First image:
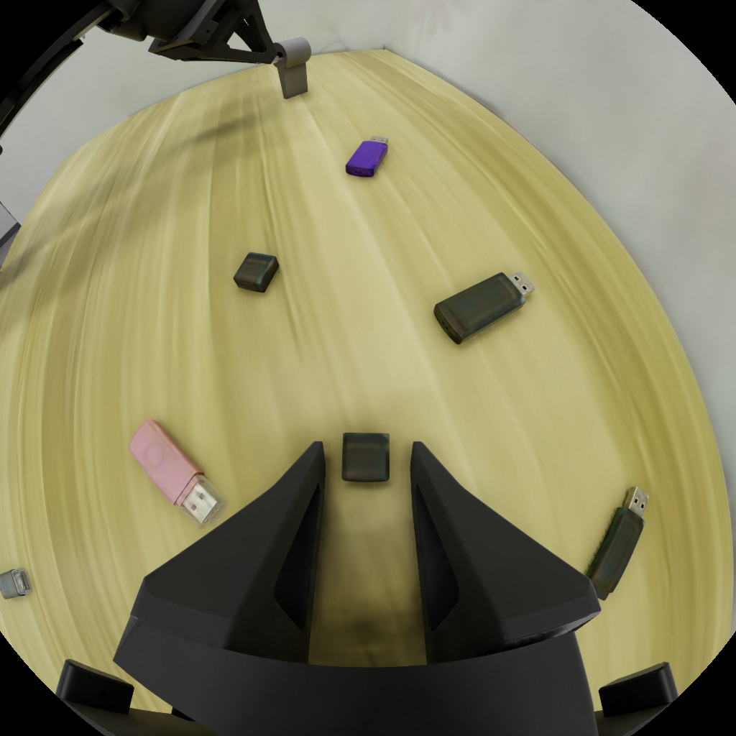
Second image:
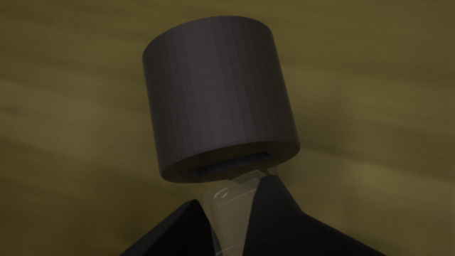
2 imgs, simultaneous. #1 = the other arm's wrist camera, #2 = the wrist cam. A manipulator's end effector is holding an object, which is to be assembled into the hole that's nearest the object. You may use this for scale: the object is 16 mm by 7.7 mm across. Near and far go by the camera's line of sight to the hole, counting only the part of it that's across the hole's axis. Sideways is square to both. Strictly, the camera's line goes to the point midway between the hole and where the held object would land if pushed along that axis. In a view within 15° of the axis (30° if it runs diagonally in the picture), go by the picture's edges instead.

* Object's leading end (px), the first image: (274, 59)
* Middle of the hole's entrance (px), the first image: (277, 55)
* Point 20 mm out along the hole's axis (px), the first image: (260, 61)
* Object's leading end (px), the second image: (235, 184)
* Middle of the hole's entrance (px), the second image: (231, 164)
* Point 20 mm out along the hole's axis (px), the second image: (249, 254)
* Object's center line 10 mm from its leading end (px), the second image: (244, 225)
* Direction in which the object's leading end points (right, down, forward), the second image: [-0.19, -0.81, 0.55]
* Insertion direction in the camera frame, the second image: [-0.19, -0.93, 0.30]
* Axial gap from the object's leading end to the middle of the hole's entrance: 4 mm
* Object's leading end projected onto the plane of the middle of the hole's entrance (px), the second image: (231, 167)
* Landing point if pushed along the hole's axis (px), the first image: (277, 58)
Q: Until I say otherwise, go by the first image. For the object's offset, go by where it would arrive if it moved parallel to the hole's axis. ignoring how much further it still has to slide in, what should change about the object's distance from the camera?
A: make it closer
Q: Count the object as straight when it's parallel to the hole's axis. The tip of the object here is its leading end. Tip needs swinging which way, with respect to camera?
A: Toward the camera.
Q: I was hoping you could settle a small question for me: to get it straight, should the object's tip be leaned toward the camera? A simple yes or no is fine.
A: Yes
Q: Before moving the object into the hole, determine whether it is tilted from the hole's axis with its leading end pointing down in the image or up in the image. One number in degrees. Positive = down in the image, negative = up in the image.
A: 13.8
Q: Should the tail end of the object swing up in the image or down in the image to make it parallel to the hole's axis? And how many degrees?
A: 13.8° down
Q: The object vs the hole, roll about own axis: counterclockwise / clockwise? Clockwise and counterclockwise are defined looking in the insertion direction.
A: Counterclockwise
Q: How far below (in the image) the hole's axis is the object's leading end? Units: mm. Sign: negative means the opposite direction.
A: 3
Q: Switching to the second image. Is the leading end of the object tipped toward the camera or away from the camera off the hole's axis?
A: Away
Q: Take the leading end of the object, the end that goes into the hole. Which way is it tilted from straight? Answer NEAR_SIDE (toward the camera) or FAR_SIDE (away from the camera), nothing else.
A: FAR_SIDE
